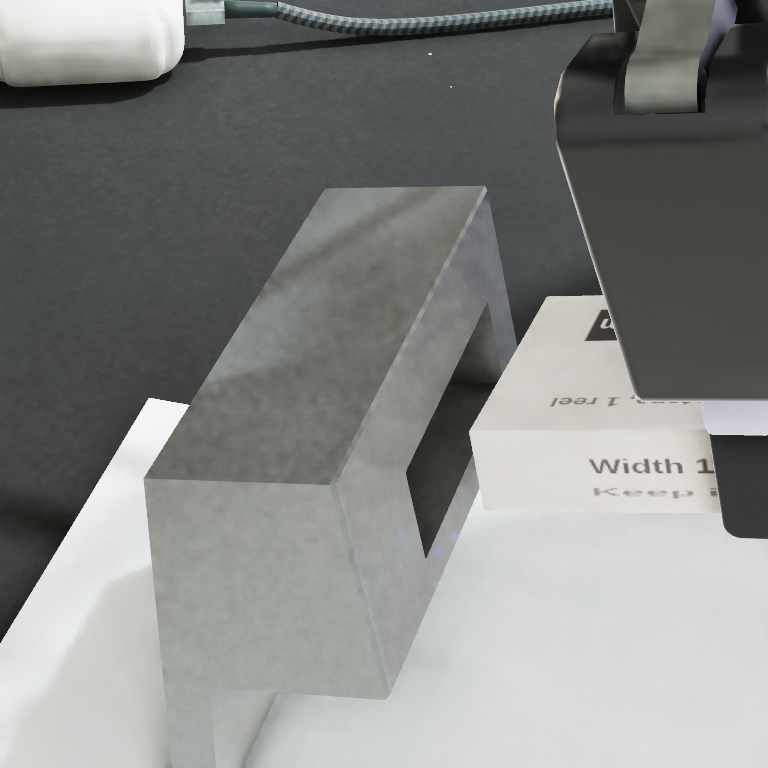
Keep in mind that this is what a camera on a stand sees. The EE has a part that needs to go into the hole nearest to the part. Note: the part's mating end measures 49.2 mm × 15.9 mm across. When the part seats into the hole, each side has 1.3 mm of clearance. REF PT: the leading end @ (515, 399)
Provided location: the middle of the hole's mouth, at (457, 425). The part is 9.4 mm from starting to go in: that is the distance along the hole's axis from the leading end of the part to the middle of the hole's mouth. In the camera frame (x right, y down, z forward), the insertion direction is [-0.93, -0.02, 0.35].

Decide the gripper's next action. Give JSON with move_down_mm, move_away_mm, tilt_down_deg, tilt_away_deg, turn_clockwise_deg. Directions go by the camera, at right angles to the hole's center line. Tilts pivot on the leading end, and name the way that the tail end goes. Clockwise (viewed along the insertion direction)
{"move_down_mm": 4.8, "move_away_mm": -3.6, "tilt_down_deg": 1, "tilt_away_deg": 1, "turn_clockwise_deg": -6}
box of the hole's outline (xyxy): [405, 300, 504, 559]
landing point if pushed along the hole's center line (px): (464, 398)
